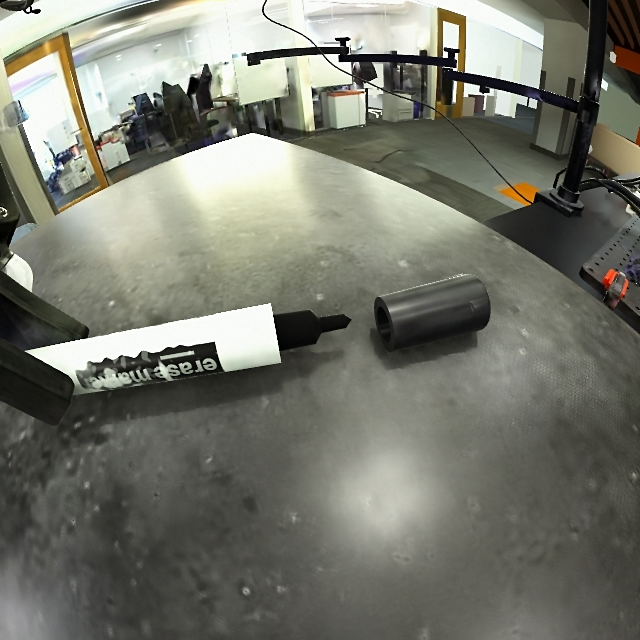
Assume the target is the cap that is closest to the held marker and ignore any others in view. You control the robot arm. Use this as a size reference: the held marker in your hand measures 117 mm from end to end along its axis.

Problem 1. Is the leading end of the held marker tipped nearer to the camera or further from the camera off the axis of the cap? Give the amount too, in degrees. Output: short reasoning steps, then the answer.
Leading end at [351, 319]
50 mm back along its center line: [172, 351]
If it were straight, that would be at [177, 359]
The difference has a component of 3.5 px nearer to the camera
At about 1.29 px/mm, that's 3.5 / 1.29 = 2.7 mm
Its tail end leans asin(2.7 / 50) = 3° that way, so its leading end points further from the camera
So: Further, 3°

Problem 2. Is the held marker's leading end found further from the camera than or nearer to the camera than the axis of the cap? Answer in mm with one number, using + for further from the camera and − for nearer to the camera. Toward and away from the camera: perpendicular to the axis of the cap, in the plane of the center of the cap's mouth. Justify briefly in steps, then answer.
Leading end at [351, 319], cap at [383, 324]
Gap along the axis ≈ 9.0 mm
Pushed straight in, it lands at [381, 312]
Its miss has a component of 1.0 px nearer to the camera
Scale that way ≈ 1.02 px/mm
Offset = 1.0 / 1.02 = 1.0 mm
So: -1.0

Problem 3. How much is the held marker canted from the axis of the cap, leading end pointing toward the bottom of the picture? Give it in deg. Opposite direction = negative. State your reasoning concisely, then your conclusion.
Leading end at [351, 319]
50 mm back along its center line: [172, 351]
If it were straight, that would be at [177, 359]
The difference has a component of 8.6 px toward the top of the picture
At about 3.63 px/mm, that's 8.6 / 3.63 = 2.4 mm
Its tail end leans asin(2.4 / 50) = 3° that way, so its leading end points toward the bottom of the picture
So: 3
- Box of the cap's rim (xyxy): [377, 306, 390, 342]
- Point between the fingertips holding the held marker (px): [71, 376]
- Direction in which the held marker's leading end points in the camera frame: [0.97, -0.17, 0.15]
